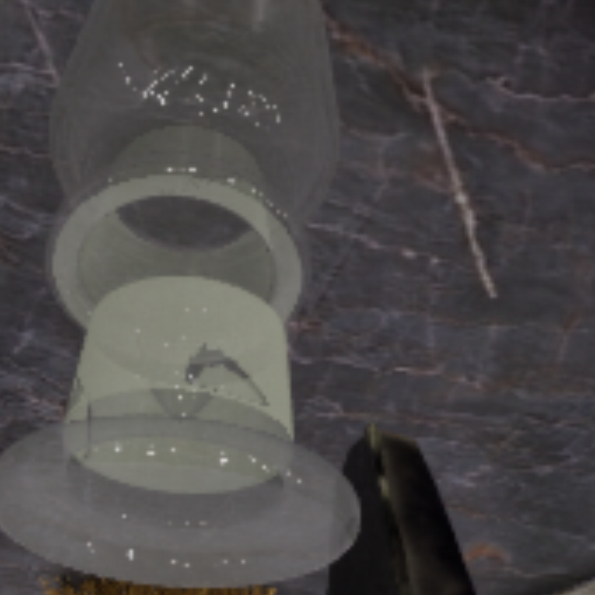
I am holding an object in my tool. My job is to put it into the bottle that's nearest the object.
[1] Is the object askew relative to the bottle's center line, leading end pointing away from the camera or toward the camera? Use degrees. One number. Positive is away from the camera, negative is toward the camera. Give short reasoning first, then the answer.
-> Leading end at (187, 336)
20 mm back along its center line: (173, 500)
If it were straight, that would be at (173, 481)
The difference has a component of 22.1 px away from the camera
At about 5.61 px/mm, that's 22.1 / 5.61 = 3.9 mm
Its back end leans asin(3.9 / 20) = 11° that way, so its leading end points toward the camera
So: -11

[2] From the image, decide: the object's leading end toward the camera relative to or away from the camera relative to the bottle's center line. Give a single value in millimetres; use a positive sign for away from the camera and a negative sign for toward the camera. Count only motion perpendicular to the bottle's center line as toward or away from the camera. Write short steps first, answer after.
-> Leading end at (187, 336), bottle at (175, 278)
Gap along the axis ≈ 12.9 mm
Pushed straight in, it lands at (194, 263)
Its miss has a component of 17.2 px toward the camera
Scale that way ≈ 6.02 px/mm
Offset = 17.2 / 6.02 = 2.9 mm
So: -2.9
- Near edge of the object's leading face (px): (195, 276)
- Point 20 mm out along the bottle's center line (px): (161, 398)
